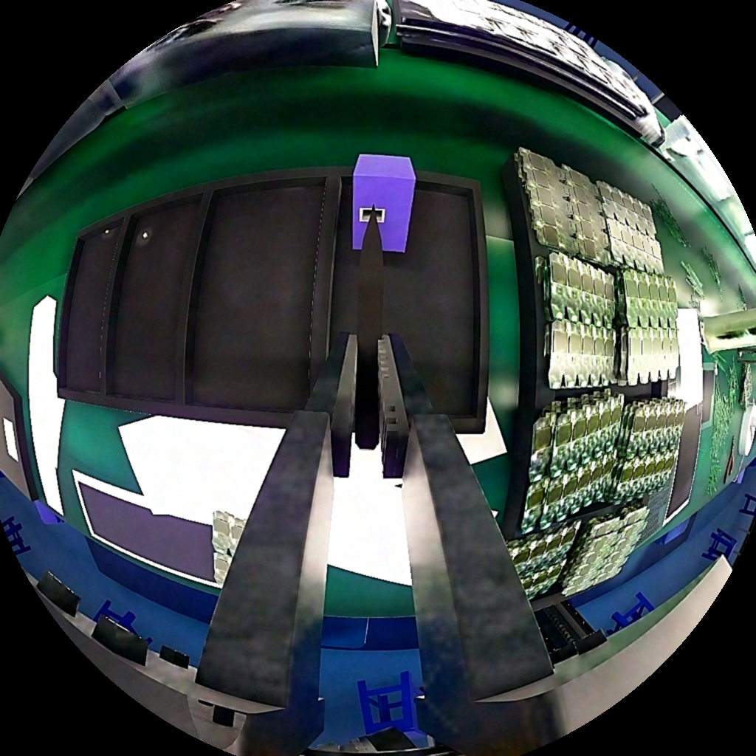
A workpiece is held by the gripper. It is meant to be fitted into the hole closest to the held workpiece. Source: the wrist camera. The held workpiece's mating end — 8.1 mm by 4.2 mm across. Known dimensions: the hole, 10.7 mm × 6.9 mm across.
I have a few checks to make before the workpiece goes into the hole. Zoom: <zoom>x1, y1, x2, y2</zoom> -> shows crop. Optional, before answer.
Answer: <zoom>330, 160, 430, 260</zoom>
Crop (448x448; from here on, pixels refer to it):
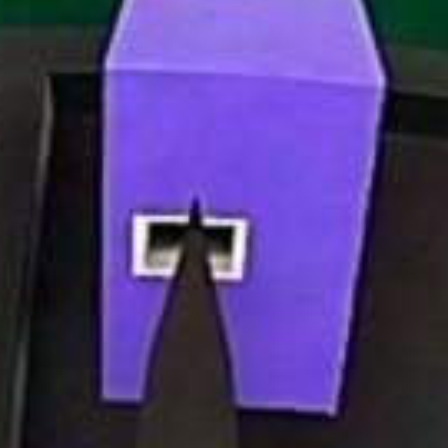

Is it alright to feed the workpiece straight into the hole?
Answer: Not yet. Swing the workpiece's rear end 5° closer to the camera, pivoting on its leading end. Shift the workpiece 7.5 mm farther from the camera. Then guide it straight in.

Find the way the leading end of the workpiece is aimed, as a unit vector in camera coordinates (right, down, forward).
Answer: [0.02, -0.91, 0.41]

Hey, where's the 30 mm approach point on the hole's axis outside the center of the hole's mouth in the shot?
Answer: (178, 374)

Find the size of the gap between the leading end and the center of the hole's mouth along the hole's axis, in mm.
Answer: 2.7

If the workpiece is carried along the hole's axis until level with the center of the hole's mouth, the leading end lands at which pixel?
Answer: (196, 194)
